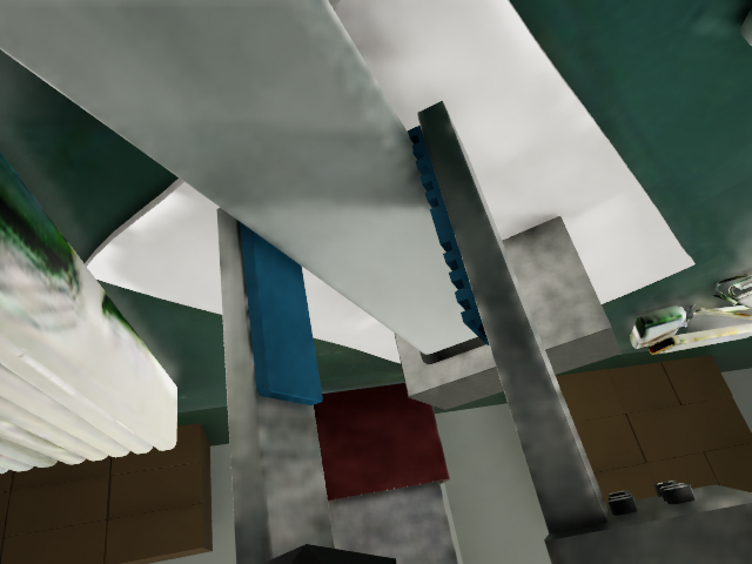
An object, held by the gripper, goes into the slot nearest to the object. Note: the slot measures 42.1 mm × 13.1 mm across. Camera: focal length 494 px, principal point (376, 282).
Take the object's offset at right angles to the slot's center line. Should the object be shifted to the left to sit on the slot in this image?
Yes
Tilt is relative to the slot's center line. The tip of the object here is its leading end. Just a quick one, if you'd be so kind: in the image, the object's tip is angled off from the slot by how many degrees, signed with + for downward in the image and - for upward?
+2°
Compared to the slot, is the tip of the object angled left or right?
Left.
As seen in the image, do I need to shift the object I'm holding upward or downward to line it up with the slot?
upward
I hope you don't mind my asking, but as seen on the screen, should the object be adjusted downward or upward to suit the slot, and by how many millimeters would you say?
Upward, 2 mm
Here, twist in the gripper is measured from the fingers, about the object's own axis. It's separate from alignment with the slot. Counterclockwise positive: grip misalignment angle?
+2°
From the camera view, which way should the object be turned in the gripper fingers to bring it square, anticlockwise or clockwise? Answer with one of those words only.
clockwise
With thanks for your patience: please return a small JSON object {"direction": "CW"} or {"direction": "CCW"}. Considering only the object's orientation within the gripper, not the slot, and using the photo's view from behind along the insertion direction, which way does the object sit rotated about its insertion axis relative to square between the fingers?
{"direction": "CCW"}
